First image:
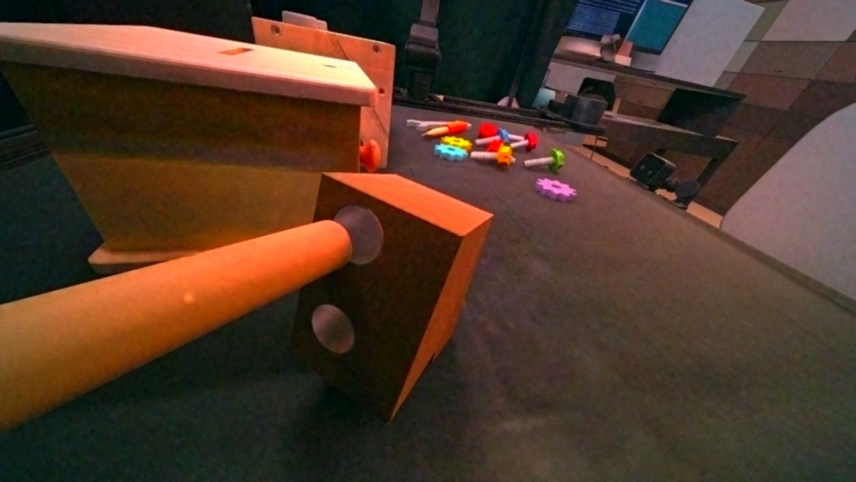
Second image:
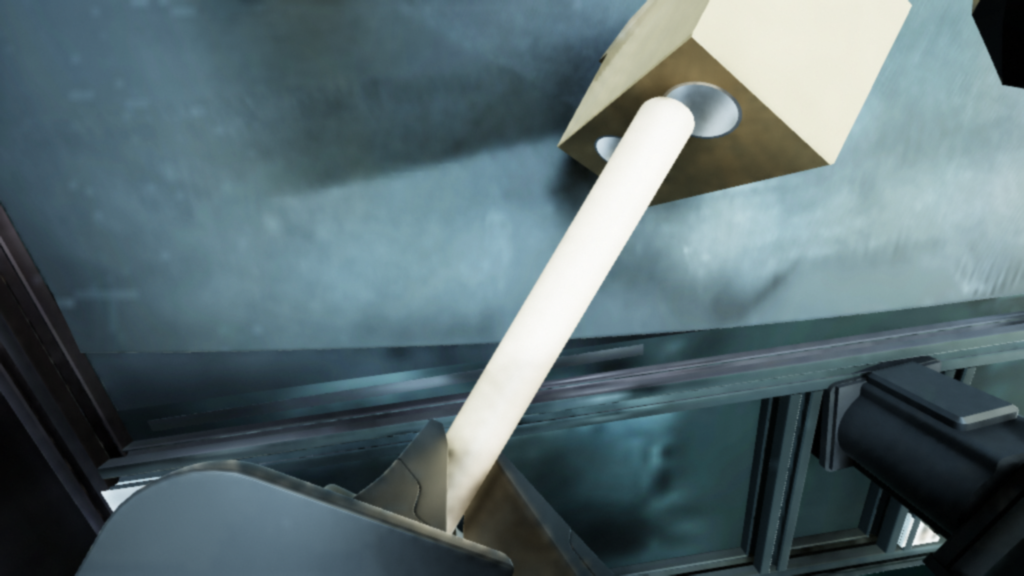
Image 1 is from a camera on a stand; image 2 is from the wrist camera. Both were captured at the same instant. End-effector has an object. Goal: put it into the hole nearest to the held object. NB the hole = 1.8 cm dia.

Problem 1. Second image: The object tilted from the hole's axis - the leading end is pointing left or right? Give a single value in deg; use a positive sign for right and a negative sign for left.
2
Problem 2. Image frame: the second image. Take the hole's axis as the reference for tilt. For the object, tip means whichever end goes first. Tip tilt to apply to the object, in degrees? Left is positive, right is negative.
+2°
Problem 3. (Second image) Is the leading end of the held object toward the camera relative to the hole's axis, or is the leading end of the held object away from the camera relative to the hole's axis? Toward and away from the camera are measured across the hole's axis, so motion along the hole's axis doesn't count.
away
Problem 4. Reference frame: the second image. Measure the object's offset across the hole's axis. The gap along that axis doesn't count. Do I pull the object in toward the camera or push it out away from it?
Pull it in toward the camera, 1.6 mm.
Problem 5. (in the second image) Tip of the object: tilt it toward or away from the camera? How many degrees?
Away, 4°
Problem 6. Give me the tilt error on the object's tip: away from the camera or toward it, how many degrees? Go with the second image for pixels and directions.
Toward the camera, 4°
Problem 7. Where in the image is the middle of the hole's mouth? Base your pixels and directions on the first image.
(355, 235)
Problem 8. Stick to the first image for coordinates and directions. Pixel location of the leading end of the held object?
(336, 242)
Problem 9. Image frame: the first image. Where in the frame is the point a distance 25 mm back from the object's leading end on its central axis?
(257, 273)
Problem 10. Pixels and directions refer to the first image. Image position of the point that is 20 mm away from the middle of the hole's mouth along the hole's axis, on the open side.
(301, 251)
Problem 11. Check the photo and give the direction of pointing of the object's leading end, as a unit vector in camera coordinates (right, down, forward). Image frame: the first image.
[0.42, -0.27, 0.87]
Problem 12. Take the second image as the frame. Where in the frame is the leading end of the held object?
(669, 112)
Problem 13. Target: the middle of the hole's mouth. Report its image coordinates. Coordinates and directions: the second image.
(698, 112)
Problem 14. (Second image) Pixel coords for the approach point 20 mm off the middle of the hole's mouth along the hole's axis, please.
(662, 181)
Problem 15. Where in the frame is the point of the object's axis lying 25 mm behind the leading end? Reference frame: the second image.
(621, 196)
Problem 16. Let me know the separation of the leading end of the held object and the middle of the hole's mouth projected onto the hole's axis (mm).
1.5
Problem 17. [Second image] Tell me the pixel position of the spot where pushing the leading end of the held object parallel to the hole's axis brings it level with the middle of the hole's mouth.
(672, 107)
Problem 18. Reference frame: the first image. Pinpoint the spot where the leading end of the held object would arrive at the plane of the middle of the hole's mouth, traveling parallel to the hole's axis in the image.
(339, 241)
